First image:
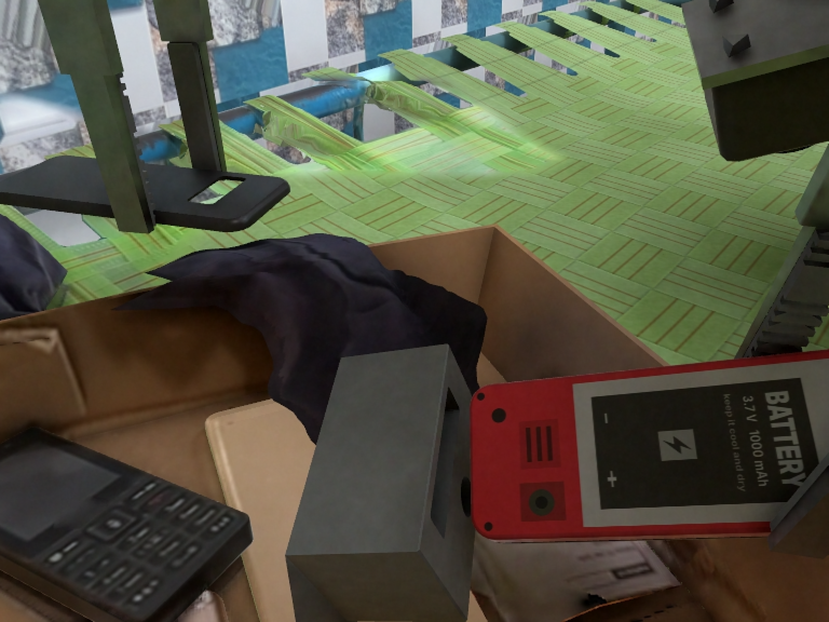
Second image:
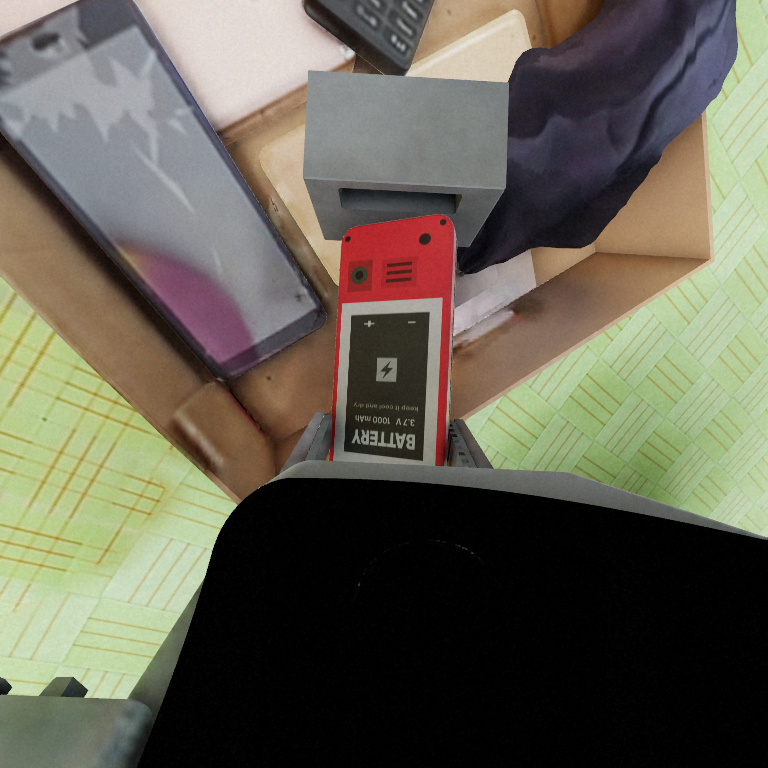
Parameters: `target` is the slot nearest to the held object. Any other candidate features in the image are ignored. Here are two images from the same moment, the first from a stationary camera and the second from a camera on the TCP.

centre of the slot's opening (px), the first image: (446, 458)
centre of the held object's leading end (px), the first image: (475, 463)
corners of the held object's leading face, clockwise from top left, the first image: (468, 393), (479, 405), (482, 535), (469, 529)
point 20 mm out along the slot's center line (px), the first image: (510, 453)
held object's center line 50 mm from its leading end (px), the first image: (646, 452)
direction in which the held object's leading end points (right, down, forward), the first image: [-0.93, 0.14, 0.34]
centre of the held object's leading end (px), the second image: (398, 227)
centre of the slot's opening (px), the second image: (399, 201)
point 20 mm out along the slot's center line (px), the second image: (397, 252)
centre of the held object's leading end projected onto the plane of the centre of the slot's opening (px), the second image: (399, 208)
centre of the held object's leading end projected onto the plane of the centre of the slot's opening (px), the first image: (450, 465)
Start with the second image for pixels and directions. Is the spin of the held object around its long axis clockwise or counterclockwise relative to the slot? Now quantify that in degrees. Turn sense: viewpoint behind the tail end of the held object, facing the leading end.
counterclockwise, 21 degrees
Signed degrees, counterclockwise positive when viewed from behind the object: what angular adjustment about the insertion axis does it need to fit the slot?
-21
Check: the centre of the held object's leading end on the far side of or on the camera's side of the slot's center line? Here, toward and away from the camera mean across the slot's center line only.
far side
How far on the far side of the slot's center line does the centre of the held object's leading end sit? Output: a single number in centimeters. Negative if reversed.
0.42
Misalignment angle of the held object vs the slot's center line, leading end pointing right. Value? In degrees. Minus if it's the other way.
1
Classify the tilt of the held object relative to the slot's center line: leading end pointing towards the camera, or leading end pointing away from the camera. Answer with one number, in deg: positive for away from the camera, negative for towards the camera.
0
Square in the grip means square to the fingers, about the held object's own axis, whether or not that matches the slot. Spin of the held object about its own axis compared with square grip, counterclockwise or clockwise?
counterclockwise
